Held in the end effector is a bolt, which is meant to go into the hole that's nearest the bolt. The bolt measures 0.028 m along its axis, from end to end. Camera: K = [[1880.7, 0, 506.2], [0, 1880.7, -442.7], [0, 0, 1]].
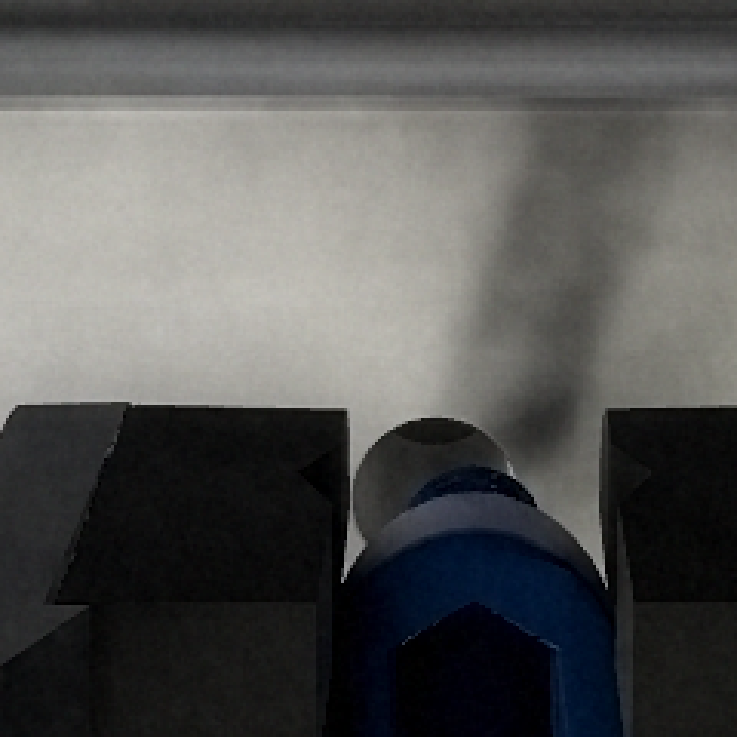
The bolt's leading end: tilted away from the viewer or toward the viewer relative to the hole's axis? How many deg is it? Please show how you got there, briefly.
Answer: If it were straight, the bolt would be seen about 31° from end-on
It's seen about 11° from end-on
Its rear end leans 31 - 11 = 20° toward the viewer, so its leading end points away from the viewer
Final answer: 20° away

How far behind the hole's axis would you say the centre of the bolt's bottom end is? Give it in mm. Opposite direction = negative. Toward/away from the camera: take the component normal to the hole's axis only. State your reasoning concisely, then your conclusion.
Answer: Leading end at [472, 546], hole at [434, 497]
Gap along the axis ≈ 4.6 mm
Pushed straight in, it lands at [471, 498]
Its miss has a component of 2.0 px away from the viewer
Scale that way ≈ 17.25 px/mm
Offset = 2.0 / 17.25 = 0.1 mm
Final answer: 0.1
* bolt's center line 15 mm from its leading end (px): [473, 618]
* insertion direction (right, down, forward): [-0.03, -0.06, 1.00]
